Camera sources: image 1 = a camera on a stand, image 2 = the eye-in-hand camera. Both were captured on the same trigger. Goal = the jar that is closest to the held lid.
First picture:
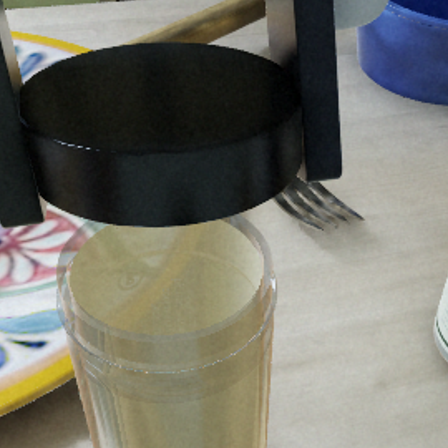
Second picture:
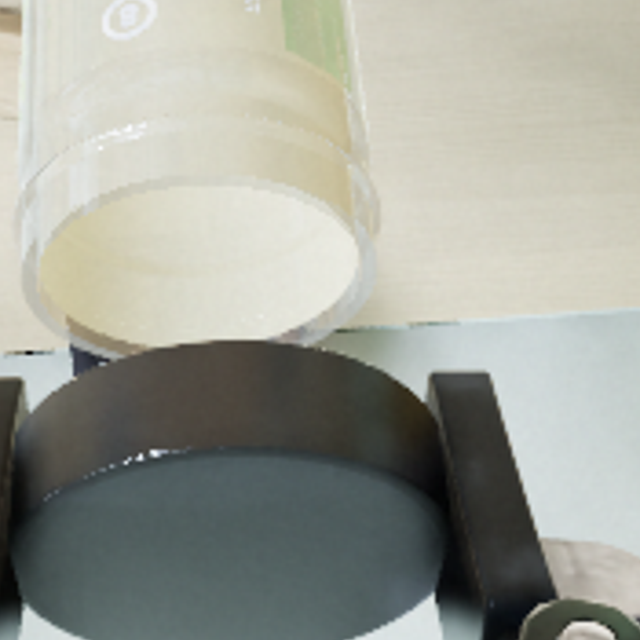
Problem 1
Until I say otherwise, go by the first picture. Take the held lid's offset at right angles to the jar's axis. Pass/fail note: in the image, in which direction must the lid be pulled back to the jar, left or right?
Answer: Left

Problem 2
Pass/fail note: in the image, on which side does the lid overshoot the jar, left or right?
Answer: Right

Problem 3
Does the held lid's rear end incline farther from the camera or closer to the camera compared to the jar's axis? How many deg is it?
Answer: 8° farther

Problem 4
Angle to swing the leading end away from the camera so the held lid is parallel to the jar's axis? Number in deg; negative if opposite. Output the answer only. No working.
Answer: 8

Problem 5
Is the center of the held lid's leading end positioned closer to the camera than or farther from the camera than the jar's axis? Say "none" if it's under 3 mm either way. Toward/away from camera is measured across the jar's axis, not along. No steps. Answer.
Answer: none

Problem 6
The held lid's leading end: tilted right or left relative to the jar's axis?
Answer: Right

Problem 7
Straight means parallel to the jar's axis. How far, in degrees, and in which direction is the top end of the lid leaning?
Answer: 2° to the left
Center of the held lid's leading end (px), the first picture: (168, 156)
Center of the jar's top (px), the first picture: (167, 262)
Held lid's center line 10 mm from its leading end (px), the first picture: (162, 105)
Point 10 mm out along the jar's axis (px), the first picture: (163, 226)
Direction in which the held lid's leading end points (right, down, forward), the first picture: [-0.03, 0.77, 0.63]
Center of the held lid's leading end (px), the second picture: (226, 470)
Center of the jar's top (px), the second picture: (199, 283)
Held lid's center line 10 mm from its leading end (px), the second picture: (229, 546)
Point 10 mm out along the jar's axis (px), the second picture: (203, 352)
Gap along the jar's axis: 26.4 mm
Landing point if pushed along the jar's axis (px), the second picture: (215, 280)
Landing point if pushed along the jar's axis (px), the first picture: (176, 259)
